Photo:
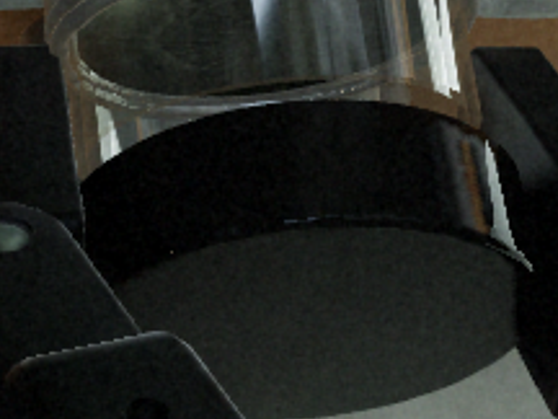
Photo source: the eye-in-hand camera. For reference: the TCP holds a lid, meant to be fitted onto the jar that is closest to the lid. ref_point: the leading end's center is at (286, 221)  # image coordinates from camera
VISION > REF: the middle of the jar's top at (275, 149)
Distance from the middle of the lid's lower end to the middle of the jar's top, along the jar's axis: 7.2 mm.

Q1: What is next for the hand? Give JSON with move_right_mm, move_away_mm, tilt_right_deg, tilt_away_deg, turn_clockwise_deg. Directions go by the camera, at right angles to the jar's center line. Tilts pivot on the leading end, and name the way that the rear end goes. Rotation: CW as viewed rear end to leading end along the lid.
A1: {"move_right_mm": -0.1, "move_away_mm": -0.8, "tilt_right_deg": 0, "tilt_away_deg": 13, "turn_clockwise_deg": 0}
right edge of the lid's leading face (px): (520, 192)
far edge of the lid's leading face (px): (298, 315)
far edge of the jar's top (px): (282, 204)
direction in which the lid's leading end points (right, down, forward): [-0.04, -0.84, 0.54]
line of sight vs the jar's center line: 72 degrees
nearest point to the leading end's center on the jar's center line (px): (284, 219)
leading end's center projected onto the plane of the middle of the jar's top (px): (277, 151)
